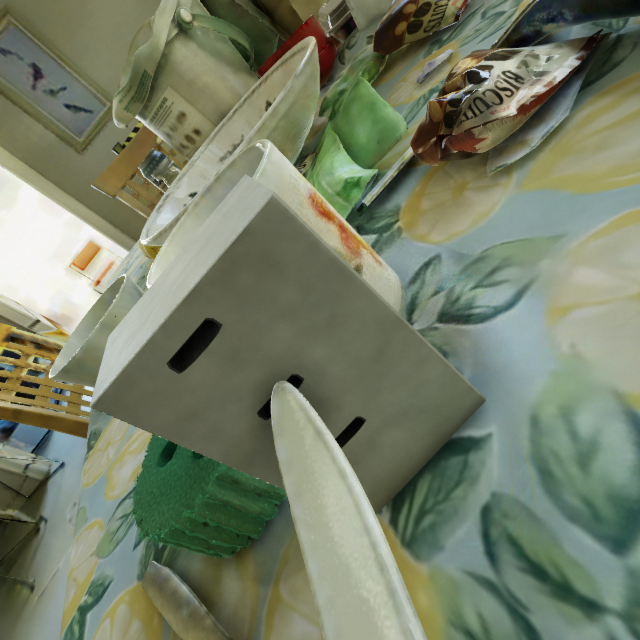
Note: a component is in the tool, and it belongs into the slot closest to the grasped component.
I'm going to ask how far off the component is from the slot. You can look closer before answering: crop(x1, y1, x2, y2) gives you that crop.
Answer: crop(180, 330, 400, 550)
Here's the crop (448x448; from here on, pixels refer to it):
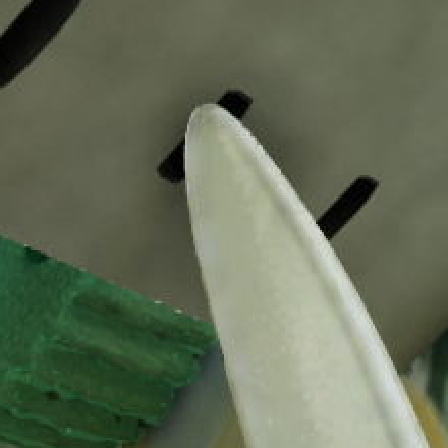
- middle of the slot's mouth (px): (205, 137)
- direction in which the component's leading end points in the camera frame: [-0.32, -0.45, 0.84]
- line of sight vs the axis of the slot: 39°
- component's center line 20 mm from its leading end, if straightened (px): (245, 213)
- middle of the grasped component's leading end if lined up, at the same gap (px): (210, 148)
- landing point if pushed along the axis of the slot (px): (195, 98)

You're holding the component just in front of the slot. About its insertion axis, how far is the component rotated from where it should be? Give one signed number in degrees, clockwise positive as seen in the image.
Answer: +6°

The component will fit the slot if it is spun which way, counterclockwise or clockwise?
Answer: counterclockwise

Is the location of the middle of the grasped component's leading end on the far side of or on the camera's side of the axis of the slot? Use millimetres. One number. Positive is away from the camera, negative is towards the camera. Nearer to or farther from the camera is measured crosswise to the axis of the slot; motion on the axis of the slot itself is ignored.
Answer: -6.6

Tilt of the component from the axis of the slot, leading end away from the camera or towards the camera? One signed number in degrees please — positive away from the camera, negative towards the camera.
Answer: -1

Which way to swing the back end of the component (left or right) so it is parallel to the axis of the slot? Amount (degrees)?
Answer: 1° right

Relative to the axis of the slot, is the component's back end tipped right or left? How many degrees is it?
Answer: 1° left
